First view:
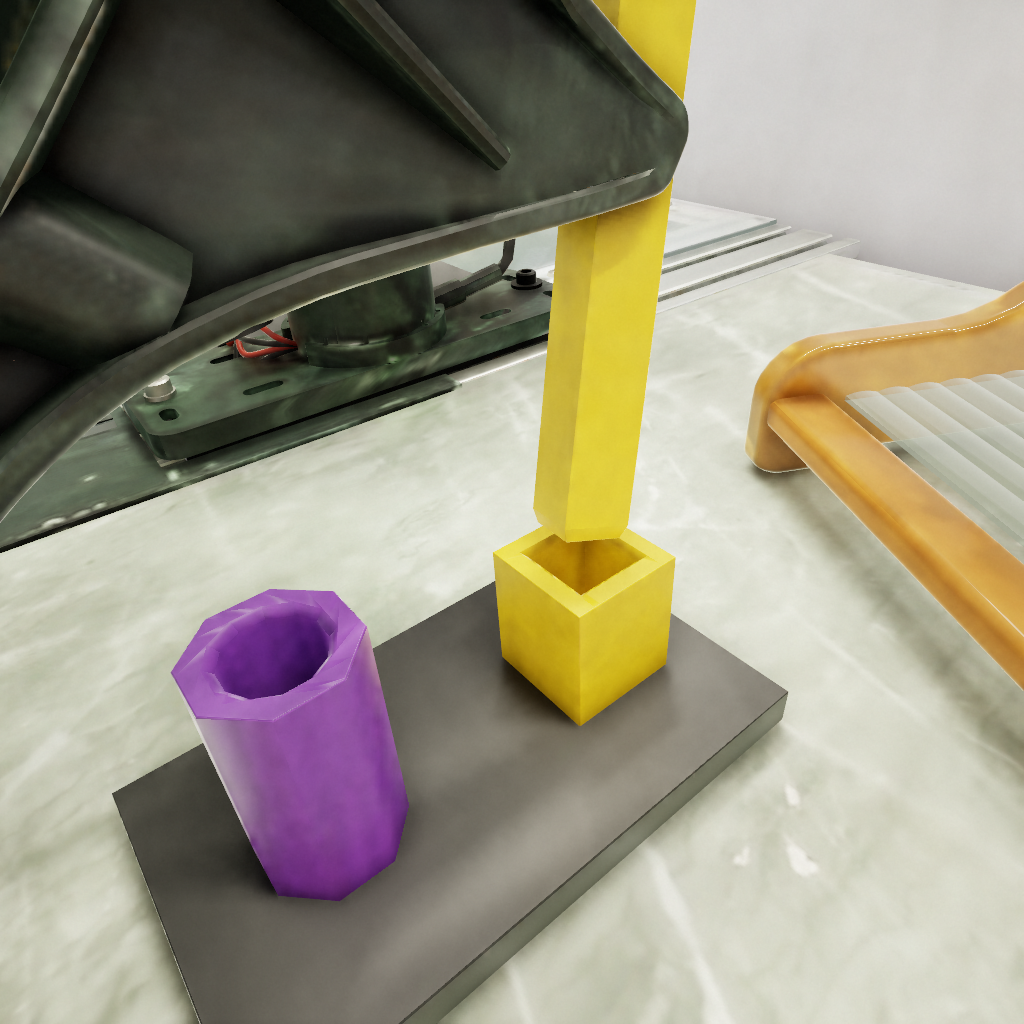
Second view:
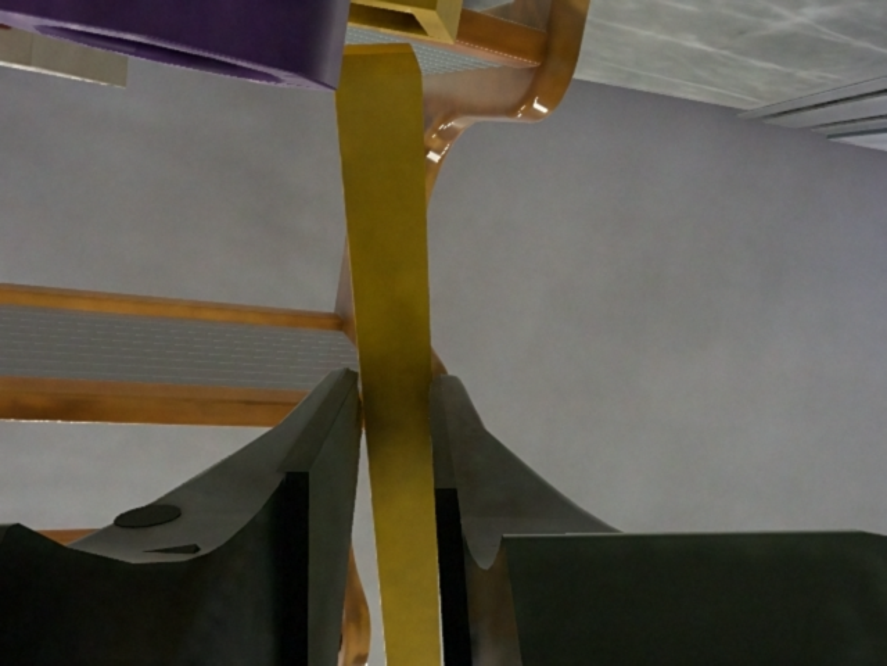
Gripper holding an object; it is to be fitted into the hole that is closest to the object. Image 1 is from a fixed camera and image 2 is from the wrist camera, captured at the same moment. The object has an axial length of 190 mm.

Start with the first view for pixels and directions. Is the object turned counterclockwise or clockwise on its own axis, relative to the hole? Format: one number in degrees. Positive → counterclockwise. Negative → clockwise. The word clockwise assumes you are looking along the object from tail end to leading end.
-14
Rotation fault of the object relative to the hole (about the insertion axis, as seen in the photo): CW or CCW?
CW
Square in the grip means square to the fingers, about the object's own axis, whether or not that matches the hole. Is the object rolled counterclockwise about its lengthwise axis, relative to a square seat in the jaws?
No
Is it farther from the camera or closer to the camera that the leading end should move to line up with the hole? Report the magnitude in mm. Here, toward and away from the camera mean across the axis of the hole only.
1.8 mm closer
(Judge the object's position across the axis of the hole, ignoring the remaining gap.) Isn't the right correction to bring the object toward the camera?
Yes
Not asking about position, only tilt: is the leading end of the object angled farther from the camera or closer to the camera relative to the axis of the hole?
Closer
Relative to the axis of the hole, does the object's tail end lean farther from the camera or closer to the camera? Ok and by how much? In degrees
19° farther
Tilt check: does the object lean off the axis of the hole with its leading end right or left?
Left
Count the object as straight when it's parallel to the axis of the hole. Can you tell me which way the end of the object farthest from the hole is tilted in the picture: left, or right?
Right
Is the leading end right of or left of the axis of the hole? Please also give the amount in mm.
0.9 mm left
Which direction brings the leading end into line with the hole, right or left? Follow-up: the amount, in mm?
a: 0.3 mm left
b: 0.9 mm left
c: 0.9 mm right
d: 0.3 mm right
c
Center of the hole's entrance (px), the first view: [582, 554]
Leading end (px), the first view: [578, 530]
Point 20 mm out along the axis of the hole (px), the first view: [582, 468]
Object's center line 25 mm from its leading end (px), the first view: [591, 404]
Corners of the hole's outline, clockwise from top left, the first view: [523, 552], [584, 518], [643, 555], [580, 594]
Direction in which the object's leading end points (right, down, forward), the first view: [-0.08, 0.95, 0.29]
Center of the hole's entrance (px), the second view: [367, 16]
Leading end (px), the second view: [375, 48]
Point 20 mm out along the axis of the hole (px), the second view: [348, 142]
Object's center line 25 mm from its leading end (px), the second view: [384, 196]
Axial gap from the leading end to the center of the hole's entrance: 4.5 mm
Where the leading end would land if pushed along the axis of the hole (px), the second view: [380, 19]
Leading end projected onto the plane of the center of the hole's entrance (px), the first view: [578, 548]
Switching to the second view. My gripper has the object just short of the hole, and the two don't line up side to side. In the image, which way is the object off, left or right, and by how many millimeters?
Right, 2.0 mm
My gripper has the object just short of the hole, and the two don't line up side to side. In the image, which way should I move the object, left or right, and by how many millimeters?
Left, 2.0 mm
